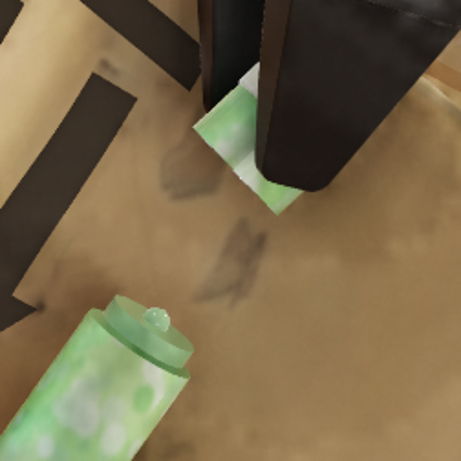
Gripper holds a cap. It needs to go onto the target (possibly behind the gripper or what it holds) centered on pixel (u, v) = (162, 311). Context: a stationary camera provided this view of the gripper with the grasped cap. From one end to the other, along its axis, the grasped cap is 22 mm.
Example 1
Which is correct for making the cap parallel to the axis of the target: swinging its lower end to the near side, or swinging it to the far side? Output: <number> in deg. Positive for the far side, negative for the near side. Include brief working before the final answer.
If it were straight, the cap would be seen about 82° from end-on
It's seen about 90° from end-on
Its rear end leans 90 - 82 = 8° to the far side, so its lower end points to the near side
Answer: 8
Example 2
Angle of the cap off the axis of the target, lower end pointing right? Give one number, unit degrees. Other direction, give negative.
-12
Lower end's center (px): [234, 172]
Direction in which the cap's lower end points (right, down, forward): [-0.73, 0.69, 0.05]
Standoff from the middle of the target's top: 23.8 mm
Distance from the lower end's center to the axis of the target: 3.9 mm
